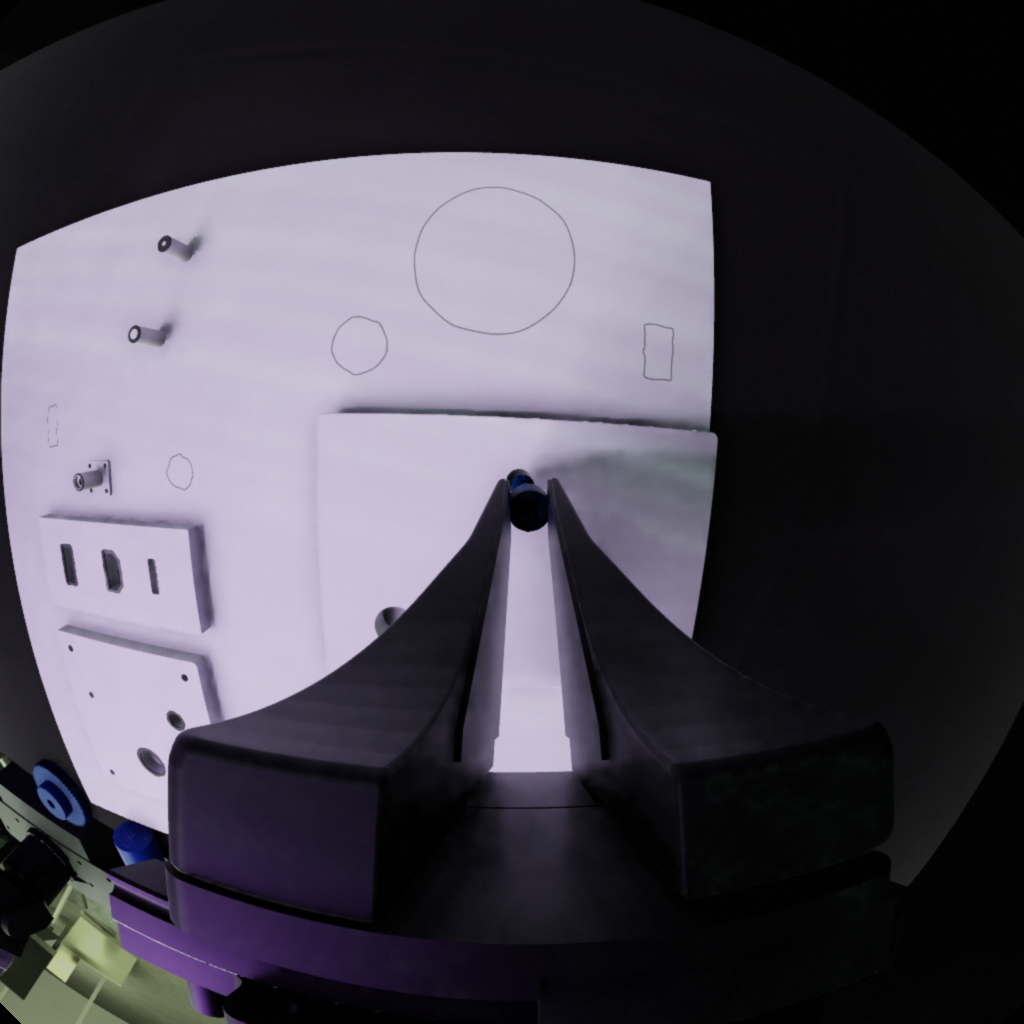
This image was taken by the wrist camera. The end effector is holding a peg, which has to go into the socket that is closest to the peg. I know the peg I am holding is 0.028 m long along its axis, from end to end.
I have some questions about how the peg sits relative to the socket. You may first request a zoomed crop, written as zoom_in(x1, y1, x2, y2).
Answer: zoom_in(450, 440, 550, 540)
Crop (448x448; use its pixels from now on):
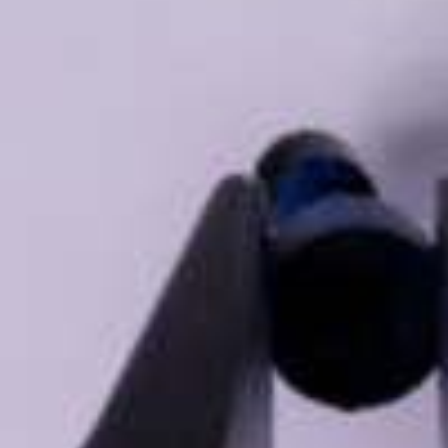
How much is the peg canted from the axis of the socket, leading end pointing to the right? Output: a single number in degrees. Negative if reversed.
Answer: -1.6
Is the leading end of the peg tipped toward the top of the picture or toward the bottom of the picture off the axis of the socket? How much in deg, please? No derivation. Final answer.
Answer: Up, 7.8 deg
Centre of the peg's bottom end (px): (324, 204)
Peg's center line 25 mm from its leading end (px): (353, 306)
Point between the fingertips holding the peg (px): (341, 206)
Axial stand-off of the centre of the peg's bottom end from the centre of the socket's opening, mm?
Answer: Unclear from nearly end-on: about 0 to 16 mm. A look from the side would settle it.
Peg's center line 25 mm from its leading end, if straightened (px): (342, 255)
